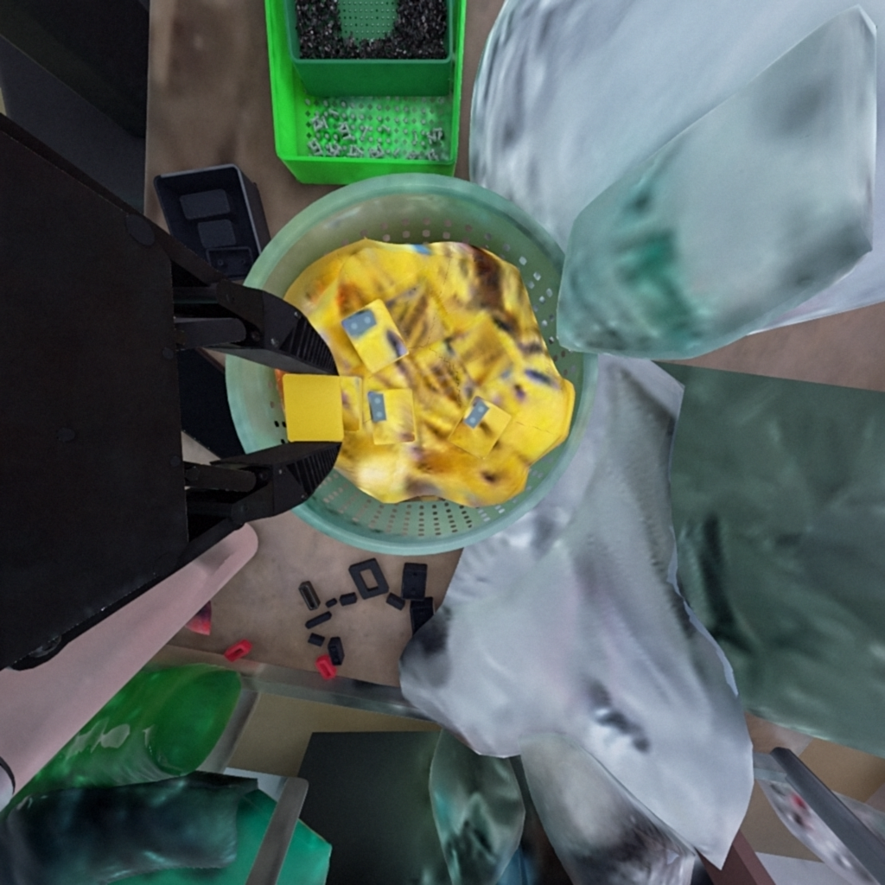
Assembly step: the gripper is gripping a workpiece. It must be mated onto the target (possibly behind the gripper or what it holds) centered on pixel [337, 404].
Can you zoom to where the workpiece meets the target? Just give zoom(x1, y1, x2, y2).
zoom(260, 330, 380, 450)
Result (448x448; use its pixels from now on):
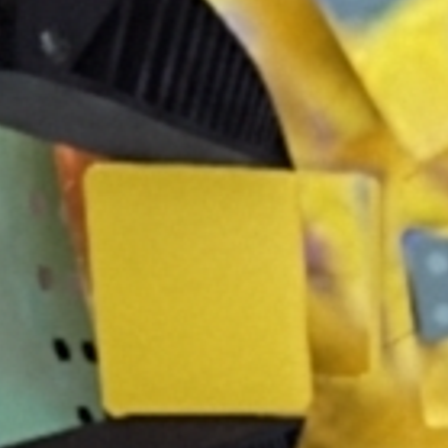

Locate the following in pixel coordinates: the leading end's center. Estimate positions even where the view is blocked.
(208, 291)

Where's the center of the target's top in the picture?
(289, 276)

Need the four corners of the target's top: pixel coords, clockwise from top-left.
(201, 165), (371, 177), (372, 381), (210, 371)

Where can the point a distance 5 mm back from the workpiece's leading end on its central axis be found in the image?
(199, 291)

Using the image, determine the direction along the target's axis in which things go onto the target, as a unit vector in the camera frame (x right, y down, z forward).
[-0.02, -0.25, 0.97]

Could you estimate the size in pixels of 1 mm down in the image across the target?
5.3

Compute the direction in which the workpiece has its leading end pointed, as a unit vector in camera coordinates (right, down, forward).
[-0.14, -0.14, 0.98]

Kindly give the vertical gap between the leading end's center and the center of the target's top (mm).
28.3

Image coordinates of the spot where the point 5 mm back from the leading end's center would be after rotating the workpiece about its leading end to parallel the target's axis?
(196, 295)

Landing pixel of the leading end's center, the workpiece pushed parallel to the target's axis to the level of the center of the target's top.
(269, 272)

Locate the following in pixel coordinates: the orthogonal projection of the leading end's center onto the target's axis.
(231, 295)

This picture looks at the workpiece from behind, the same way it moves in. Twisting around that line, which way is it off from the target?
Counterclockwise.

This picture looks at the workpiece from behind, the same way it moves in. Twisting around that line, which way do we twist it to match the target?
Clockwise.

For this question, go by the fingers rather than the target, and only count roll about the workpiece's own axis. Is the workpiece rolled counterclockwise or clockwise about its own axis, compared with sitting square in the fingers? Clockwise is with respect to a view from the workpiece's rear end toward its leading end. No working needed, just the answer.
counterclockwise

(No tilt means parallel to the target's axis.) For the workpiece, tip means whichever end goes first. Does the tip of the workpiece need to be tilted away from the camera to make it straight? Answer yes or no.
no

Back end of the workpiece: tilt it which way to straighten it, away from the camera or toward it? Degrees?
Away from the camera, 9°

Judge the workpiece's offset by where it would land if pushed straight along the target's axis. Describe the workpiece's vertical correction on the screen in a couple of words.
Move it down

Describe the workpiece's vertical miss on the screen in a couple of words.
Too far up

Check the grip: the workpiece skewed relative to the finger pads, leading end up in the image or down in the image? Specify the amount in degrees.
1 degree up

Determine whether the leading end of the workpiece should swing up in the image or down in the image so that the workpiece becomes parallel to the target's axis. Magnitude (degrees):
4 degrees up

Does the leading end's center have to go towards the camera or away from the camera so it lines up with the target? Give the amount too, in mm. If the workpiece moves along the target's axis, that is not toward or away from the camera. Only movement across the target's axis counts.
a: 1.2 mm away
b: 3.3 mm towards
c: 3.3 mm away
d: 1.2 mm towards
b

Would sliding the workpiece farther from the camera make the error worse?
Yes
